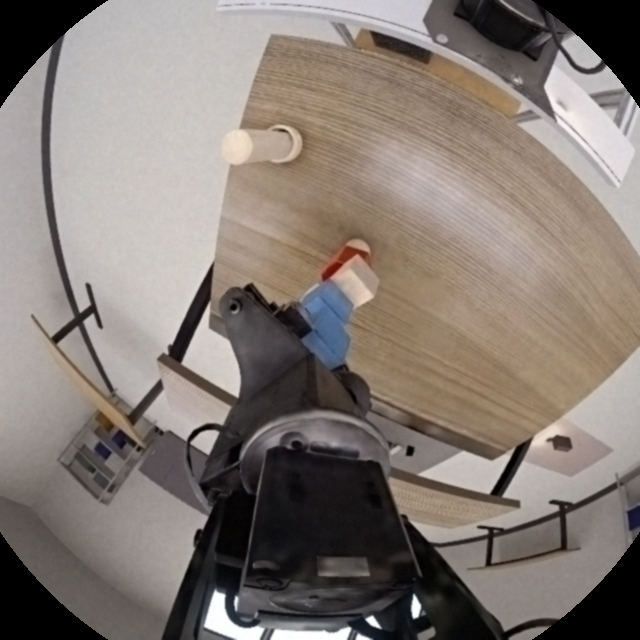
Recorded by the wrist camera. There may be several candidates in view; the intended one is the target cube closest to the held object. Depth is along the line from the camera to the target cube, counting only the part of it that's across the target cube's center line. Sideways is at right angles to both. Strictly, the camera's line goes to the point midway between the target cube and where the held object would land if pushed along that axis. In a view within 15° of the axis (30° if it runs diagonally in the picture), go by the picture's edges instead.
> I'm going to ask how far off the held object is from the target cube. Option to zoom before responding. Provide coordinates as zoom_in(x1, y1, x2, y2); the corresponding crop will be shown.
zoom_in(280, 240, 430, 390)
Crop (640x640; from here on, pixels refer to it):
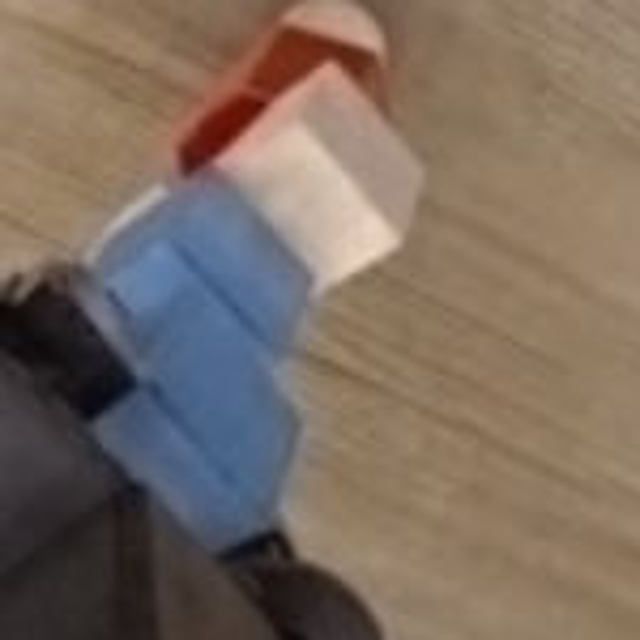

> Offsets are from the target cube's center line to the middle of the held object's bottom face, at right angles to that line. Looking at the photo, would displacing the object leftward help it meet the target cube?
Yes
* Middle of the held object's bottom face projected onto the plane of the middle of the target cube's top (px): (204, 338)
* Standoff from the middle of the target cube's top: 16.1 mm

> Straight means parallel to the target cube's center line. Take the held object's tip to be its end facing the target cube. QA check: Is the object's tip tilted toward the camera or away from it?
The tip is tilted 9.8° away from the camera.
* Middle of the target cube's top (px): (164, 338)
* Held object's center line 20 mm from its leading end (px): (138, 464)
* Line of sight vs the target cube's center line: 39.9 degrees

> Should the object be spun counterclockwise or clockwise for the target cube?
Counterclockwise

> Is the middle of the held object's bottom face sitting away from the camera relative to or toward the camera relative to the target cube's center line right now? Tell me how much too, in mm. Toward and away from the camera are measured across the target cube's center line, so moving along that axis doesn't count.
Toward, 4.2 mm

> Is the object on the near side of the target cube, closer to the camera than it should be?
Yes
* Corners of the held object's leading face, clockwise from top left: (46, 370), (194, 273), (309, 423), (157, 505)
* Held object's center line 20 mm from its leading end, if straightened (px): (132, 481)
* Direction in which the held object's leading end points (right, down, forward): [0.26, -0.43, 0.86]

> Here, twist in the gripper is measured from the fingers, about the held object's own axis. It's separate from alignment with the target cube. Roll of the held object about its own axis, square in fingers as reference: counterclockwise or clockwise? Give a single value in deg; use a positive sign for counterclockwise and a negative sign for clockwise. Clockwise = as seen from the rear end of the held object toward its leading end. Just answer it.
-0.4
